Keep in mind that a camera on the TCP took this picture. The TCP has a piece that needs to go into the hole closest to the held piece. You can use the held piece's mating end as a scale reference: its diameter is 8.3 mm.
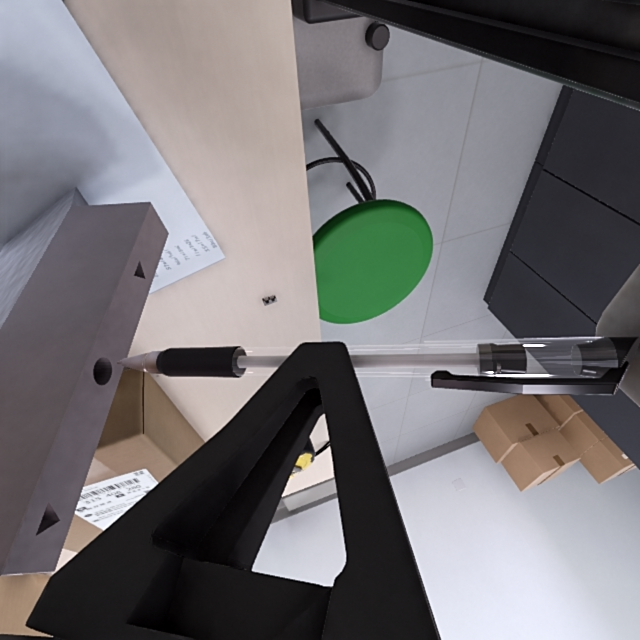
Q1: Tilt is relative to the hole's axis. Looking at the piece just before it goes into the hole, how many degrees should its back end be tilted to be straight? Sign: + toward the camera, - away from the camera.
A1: -14°
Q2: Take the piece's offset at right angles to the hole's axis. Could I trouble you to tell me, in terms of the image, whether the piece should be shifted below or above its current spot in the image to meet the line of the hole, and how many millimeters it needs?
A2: Below, 3 mm
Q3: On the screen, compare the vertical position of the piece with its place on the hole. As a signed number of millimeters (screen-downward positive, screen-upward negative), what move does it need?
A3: +3 mm
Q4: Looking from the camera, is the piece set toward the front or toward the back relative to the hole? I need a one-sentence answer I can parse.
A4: It is set toward the front.
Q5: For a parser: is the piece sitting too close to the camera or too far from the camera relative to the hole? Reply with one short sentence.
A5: It is too close to the camera.
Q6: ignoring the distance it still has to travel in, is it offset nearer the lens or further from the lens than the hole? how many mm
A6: nearer the lens, 7 mm
